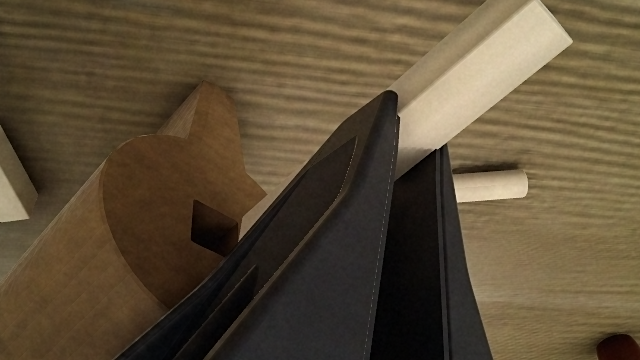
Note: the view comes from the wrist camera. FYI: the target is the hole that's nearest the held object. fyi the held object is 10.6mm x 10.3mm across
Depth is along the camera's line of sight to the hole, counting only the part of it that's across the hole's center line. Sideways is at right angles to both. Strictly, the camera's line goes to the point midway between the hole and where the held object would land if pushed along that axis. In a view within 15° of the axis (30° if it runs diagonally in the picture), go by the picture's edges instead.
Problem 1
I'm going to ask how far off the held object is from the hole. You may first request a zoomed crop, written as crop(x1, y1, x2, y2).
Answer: crop(120, 120, 350, 350)
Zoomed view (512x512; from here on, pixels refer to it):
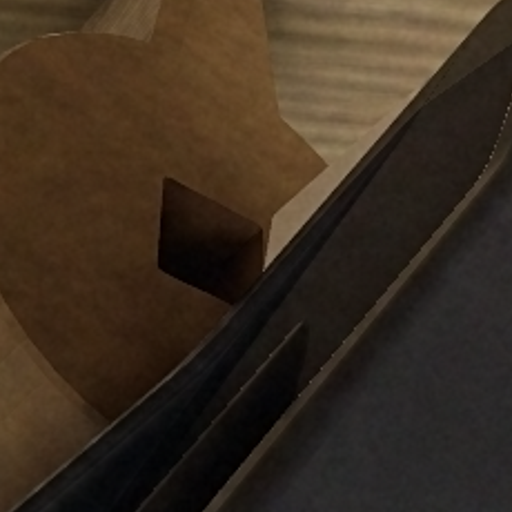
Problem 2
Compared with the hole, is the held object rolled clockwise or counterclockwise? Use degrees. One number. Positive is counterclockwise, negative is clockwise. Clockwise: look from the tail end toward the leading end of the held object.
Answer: -8
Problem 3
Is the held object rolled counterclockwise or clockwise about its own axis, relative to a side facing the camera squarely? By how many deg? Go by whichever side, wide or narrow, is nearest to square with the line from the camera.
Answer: 28 degrees counterclockwise
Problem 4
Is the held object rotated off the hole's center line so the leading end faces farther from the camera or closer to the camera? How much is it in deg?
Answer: 1 degree closer
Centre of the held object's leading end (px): (309, 281)
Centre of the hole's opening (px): (213, 246)
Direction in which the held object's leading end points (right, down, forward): [-0.68, 0.58, 0.43]
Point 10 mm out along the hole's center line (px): (280, 184)
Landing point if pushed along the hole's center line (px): (271, 314)
